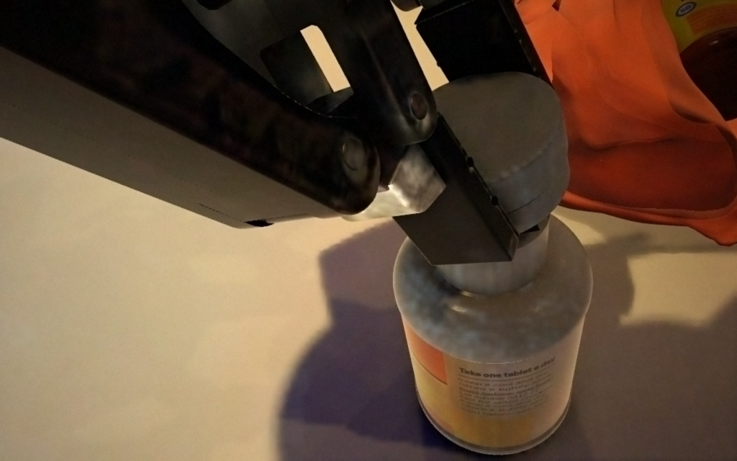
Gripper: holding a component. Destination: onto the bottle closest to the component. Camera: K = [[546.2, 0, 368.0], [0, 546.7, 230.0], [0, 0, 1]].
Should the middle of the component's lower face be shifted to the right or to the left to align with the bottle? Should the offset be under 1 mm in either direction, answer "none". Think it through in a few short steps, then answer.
Lower end at [488, 182], bottle at [487, 208]
Gap along the axis ≈ 8.5 mm
Pushed straight on, it lands at [489, 206]
Its miss has a component of 1.7 px to the right
Scale that way ≈ 3.94 px/mm
Offset = 1.7 / 3.94 = 0.4 mm
=> none

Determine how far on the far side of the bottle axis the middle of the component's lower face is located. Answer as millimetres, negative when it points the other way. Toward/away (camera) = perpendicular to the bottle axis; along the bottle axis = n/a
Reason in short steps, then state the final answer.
Lower end at [488, 182], bottle at [487, 208]
Gap along the axis ≈ 8.5 mm
Pushed straight on, it lands at [489, 206]
Its miss has a component of 2.1 px further from the camera
Scale that way ≈ 2.7 px/mm
Offset = 2.1 / 2.7 = 0.8 mm
=> 0.8

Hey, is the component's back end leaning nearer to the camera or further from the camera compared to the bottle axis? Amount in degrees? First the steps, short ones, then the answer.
Lower end at [488, 182]
10 mm back along its center line: [479, 153]
If it were straight, that would be at [488, 150]
The difference has a component of 1.4 px nearer to the camera
At about 2.68 px/mm, that's 1.4 / 2.68 = 0.5 mm
Its back end leans asin(0.5 / 10) = 3° that way, so its lower end points further from the camera
=> 3 degrees nearer

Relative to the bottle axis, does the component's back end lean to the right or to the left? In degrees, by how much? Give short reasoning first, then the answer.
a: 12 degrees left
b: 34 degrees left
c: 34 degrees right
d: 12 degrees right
Lower end at [488, 182]
10 mm back along its center line: [479, 153]
If it were straight, that would be at [488, 150]
The difference has a component of 8.9 px to the left
At about 4.32 px/mm, that's 8.9 / 4.32 = 2.1 mm
Its back end leans asin(2.1 / 10) = 12° that way, so its lower end points to the right
=> a

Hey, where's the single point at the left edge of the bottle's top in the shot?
[427, 210]

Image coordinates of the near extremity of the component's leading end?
[490, 241]

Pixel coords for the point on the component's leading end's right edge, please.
[569, 167]

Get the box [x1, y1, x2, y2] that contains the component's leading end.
[415, 130, 569, 243]

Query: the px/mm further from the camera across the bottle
2.7

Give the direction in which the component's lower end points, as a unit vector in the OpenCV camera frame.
[0.37, 0.63, 0.68]

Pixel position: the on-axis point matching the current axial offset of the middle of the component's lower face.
[486, 184]

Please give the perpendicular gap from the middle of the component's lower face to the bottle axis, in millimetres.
0.9
